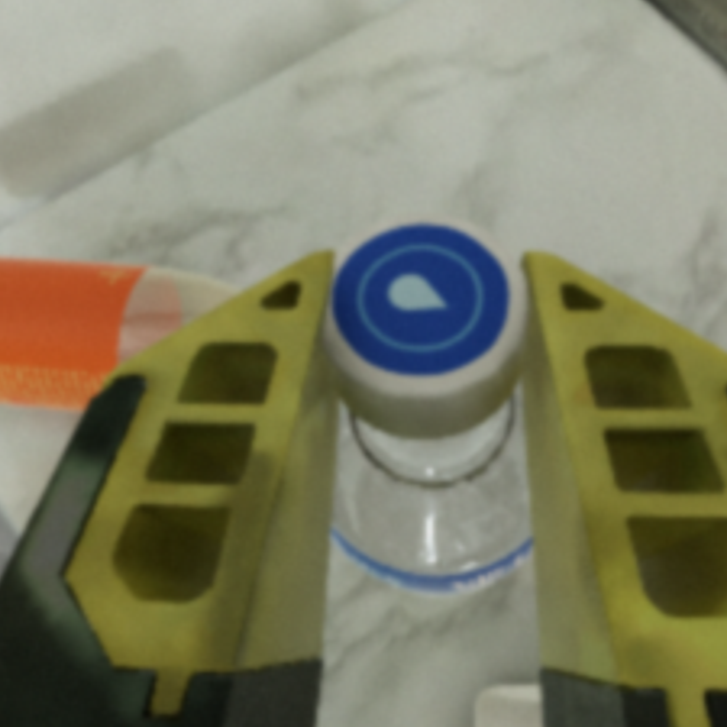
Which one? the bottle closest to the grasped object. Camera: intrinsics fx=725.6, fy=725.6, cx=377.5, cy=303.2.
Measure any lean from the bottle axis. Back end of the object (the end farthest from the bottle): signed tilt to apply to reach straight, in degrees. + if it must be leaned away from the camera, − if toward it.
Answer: -8°

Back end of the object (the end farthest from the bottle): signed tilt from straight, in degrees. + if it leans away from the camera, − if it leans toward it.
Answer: 8°

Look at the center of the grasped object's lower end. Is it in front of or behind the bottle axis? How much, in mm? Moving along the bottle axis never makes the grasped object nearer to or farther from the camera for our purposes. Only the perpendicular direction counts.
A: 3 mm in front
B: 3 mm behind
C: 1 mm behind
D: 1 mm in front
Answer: B

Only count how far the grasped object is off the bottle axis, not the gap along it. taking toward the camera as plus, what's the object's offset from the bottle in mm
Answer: -3 mm

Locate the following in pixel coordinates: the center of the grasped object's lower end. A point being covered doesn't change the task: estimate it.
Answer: (423, 346)

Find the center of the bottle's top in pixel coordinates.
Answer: (429, 381)

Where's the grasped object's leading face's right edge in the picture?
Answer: (523, 338)

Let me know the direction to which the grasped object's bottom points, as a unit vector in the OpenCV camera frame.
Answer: [0.09, 0.51, 0.86]

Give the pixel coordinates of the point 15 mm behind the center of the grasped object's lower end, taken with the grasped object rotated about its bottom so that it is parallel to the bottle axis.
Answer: (420, 309)

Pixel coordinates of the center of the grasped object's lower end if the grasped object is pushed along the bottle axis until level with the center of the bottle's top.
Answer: (425, 366)

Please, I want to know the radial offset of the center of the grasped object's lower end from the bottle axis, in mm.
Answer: 3 mm
